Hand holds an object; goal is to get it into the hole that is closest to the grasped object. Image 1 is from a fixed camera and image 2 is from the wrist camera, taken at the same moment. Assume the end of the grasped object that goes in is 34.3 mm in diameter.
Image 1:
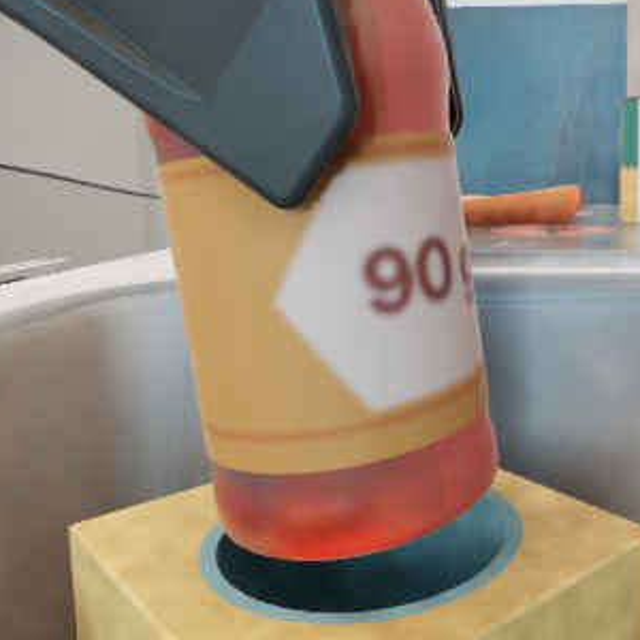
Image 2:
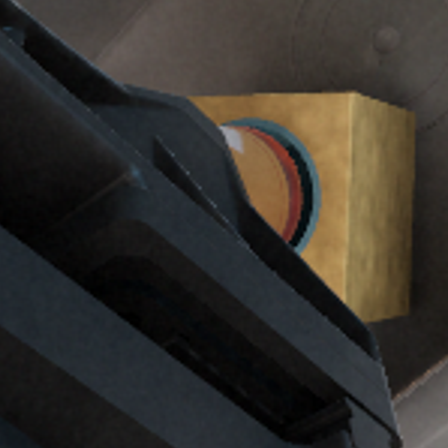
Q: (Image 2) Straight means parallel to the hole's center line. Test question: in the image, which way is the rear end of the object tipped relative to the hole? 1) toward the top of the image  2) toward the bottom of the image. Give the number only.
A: 2

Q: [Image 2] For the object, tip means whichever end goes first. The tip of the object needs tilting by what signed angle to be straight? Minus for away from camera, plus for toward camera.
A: +5°
